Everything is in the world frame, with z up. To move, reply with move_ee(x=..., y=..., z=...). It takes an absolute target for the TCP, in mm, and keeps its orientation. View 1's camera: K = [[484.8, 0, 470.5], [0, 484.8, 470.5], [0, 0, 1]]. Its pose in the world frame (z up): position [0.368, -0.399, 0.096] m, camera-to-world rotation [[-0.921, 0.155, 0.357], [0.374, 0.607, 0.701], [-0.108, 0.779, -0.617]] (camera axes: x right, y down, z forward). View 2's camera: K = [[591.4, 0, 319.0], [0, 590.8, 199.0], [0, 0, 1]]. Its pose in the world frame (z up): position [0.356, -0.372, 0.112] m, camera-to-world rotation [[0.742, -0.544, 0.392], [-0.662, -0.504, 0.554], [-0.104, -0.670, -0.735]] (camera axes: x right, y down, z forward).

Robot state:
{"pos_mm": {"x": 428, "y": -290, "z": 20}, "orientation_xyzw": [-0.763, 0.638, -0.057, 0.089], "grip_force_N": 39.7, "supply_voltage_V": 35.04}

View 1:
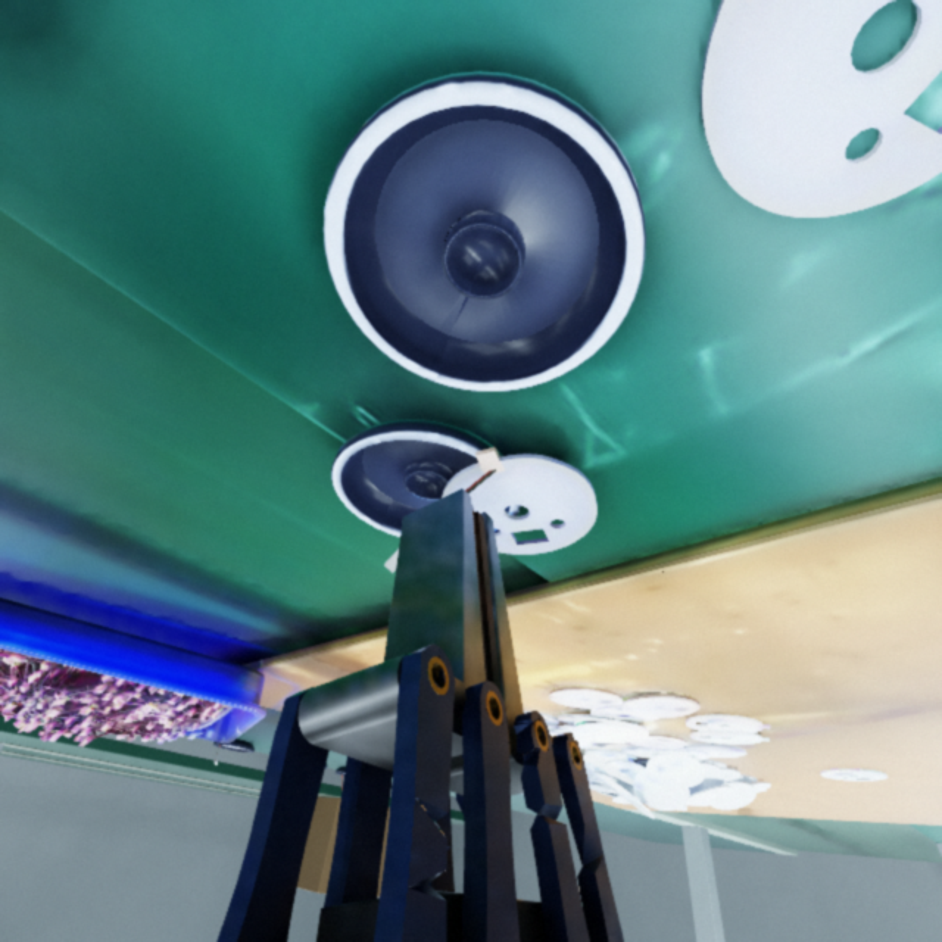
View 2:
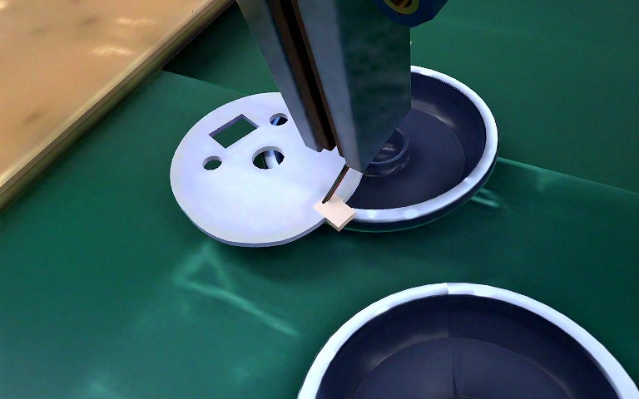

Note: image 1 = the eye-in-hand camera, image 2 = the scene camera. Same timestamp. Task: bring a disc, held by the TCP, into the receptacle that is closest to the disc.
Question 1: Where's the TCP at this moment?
{"x": 428, "y": -290, "z": 20}
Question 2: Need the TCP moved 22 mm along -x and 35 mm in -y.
move_ee(x=406, y=-325, z=20)
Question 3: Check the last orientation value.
[-0.763, 0.638, -0.057, 0.089]
